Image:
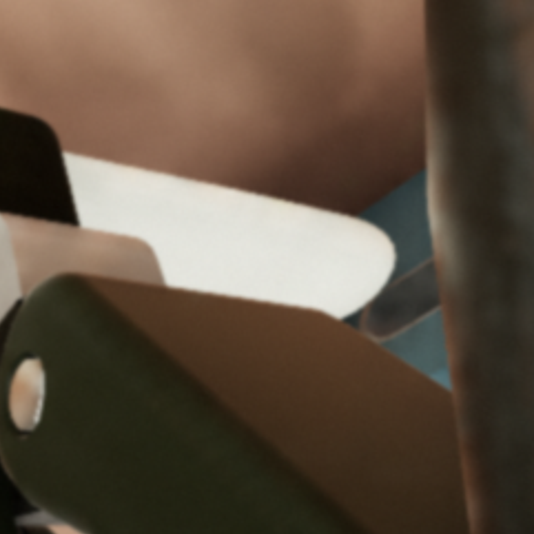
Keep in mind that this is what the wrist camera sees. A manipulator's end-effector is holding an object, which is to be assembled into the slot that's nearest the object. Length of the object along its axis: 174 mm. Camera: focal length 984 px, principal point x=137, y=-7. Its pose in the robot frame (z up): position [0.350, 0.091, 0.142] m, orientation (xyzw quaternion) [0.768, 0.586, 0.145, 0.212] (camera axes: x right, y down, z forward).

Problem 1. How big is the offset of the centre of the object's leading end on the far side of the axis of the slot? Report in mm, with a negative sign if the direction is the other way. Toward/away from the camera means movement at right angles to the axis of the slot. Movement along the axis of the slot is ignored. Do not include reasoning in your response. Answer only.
0.7
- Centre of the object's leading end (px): x=371, y=288
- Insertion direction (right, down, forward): [0.74, 0.59, 0.32]
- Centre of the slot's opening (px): x=427, y=287

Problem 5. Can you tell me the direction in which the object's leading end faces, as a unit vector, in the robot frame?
[0.72, 0.66, -0.24]

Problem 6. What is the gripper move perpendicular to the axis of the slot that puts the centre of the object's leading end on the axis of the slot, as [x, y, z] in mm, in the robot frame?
[-2.7, 4.4, -2.0]
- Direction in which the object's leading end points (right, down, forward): [0.83, 0.33, 0.45]
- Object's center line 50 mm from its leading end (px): x=106, y=215
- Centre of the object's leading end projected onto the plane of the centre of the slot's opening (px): x=405, y=313

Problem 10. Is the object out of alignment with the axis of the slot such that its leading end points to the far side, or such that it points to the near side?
Far side
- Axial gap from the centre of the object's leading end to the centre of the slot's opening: 8.2 mm

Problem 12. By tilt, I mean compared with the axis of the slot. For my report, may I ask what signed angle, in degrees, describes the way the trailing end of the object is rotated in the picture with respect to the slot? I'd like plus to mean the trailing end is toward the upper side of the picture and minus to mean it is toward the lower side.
-15.7°

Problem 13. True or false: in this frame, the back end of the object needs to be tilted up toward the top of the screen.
True
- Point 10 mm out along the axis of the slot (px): x=386, y=256

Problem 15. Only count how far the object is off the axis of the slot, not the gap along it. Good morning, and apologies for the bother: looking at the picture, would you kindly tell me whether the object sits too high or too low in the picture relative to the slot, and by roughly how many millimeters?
Too low, by 5.5 mm

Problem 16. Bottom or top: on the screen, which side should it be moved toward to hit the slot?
top
